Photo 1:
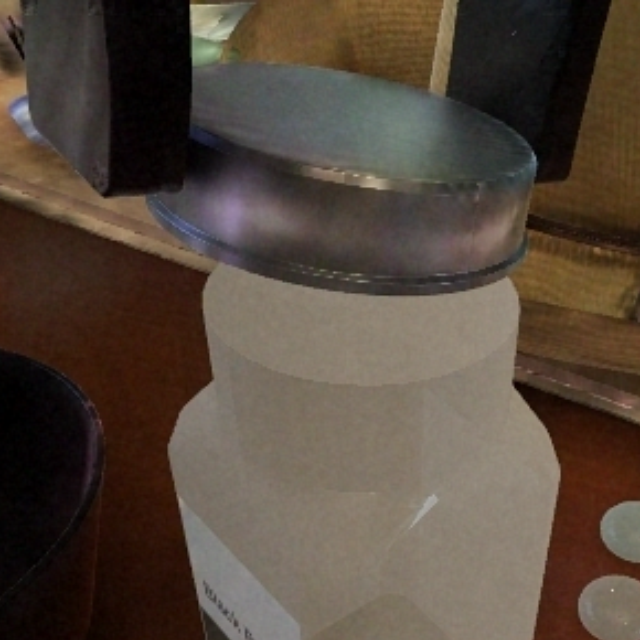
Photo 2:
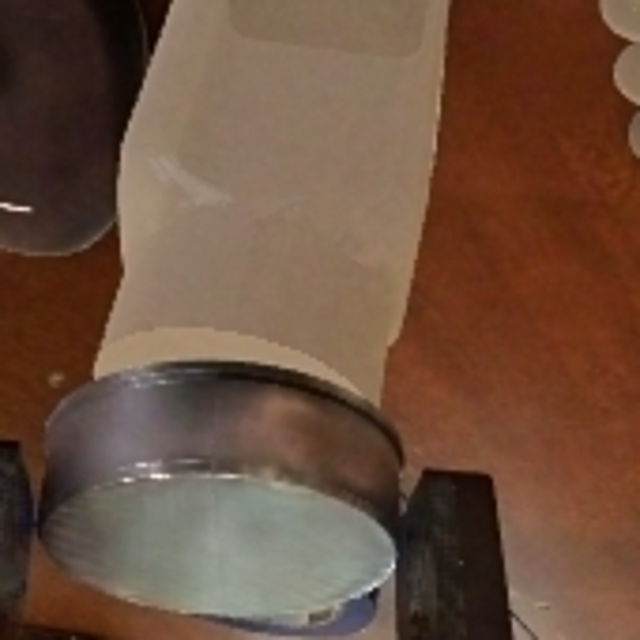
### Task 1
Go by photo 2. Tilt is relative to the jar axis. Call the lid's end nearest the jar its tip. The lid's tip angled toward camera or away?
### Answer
away

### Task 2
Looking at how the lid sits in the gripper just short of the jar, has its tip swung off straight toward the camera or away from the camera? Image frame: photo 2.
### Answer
Its tip has swung 2° away from the camera.

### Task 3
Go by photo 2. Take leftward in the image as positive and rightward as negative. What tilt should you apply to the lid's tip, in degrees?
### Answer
-8°

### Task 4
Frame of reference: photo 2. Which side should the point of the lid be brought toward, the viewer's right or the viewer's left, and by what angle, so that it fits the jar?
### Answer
The viewer's right, 8°

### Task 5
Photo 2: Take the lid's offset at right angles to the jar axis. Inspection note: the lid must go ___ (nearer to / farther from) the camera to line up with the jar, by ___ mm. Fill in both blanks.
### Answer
Farther from, 5 mm

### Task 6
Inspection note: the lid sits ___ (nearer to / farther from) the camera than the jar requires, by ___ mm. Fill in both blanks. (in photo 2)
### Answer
Nearer to, 5 mm

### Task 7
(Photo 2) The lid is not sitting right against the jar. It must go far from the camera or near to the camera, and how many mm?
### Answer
Far from the camera, by 5 mm.
